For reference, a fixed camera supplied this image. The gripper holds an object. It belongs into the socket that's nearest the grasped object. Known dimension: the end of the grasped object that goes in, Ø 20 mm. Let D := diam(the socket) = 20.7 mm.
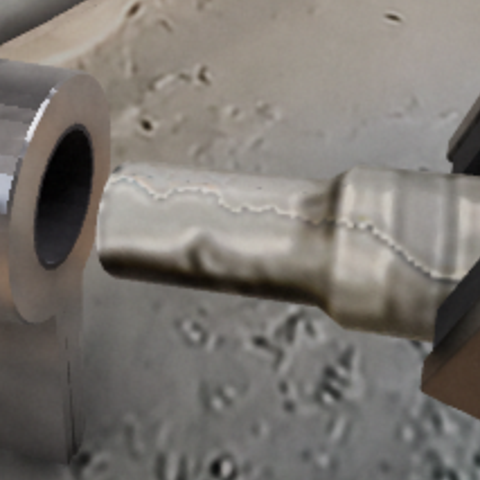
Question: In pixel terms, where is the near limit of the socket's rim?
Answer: (40, 190)
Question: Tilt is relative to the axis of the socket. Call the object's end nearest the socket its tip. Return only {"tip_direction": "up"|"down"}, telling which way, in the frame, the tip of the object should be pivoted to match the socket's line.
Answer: {"tip_direction": "up"}
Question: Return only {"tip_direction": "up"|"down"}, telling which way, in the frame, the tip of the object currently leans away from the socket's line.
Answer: {"tip_direction": "down"}
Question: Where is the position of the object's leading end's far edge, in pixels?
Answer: (140, 220)
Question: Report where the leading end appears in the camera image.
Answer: (119, 217)
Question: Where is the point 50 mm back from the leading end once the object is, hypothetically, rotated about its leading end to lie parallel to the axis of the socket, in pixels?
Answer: (451, 279)
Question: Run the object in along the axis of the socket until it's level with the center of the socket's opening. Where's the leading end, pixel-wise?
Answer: (67, 207)
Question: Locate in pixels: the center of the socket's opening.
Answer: (66, 195)
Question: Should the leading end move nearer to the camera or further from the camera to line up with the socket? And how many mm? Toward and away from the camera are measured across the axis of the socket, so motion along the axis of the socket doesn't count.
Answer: Nearer, 2 mm
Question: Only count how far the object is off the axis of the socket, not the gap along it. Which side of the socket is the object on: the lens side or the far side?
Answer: the far side
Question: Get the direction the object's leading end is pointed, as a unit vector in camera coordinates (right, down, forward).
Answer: [-0.96, -0.05, 0.29]
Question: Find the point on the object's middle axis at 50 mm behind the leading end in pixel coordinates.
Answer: (453, 257)
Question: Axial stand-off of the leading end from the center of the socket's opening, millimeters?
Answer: 9 mm
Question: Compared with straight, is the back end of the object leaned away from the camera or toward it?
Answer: Toward the camera
